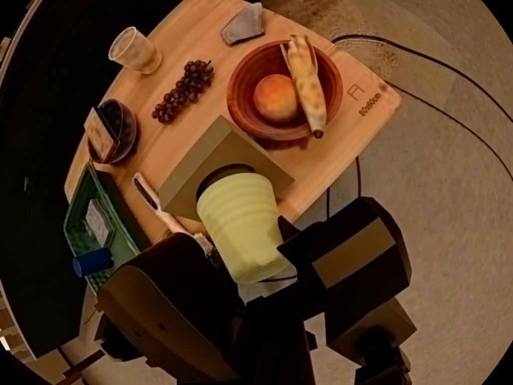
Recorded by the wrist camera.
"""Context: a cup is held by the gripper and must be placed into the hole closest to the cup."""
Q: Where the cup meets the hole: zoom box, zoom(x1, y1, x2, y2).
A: zoom(70, 80, 330, 340)
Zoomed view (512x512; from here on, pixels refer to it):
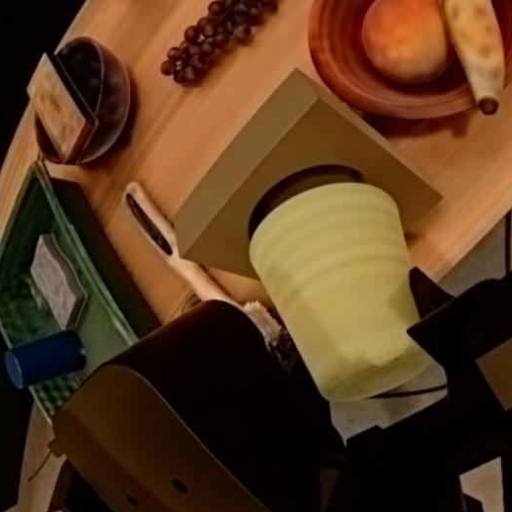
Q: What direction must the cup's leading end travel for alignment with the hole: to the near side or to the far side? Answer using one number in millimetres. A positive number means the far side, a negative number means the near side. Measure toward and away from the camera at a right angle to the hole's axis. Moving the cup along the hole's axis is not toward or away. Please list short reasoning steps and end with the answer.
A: Leading end at (326, 239), hole at (313, 218)
Gap along the axis ≈ 33.8 mm
Pushed straight in, it lands at (304, 196)
Its miss has a component of 23.6 px to the near side
Scale that way ≈ 1.14 px/mm
Offset = 23.6 / 1.14 = 20.7 mm
So: 20.7
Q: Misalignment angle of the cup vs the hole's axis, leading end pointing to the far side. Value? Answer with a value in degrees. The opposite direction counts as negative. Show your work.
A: If it were straight, the cup would be seen about 53° from end-on
It's seen about 54° from end-on
Its rear end leans 54 - 53 = 1° to the far side, so its leading end points to the near side
So: -1
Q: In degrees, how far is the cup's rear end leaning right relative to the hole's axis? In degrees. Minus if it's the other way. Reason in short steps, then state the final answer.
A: Leading end at (326, 239)
50 mm back along its center line: (359, 324)
If it were straight, that would be at (367, 320)
The difference has a component of 8.8 px left
At about 2.24 px/mm, that's 8.8 / 2.24 = 3.9 mm
Its rear end leans asin(3.9 / 50) = 4° that way, so its leading end points right
So: -4
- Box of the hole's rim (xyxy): [248, 164, 373, 262]
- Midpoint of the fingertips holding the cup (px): (362, 315)
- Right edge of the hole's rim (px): (372, 189)
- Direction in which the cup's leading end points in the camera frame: [-0.35, -0.73, 0.58]
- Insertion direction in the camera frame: [-0.42, -0.69, 0.59]
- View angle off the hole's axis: 50°
